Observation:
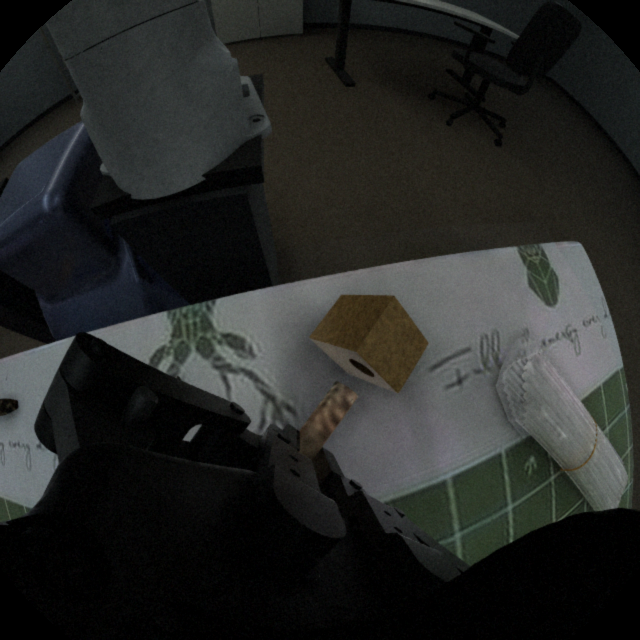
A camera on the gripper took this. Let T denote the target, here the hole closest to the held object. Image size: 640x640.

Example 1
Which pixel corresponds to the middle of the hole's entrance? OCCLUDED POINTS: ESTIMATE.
(361,368)

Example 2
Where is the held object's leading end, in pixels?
(347,388)

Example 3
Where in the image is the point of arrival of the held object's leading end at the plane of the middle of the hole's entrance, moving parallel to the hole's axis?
(360,368)

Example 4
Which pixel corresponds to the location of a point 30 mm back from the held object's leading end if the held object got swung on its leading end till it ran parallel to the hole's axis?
(311,437)

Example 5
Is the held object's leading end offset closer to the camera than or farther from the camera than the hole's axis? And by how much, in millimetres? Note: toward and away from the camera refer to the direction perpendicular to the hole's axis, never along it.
Can't tell exactly from this view: somewhere between 4.0 mm closer and 6.0 mm farther. I'd look again from closer, or from another side.
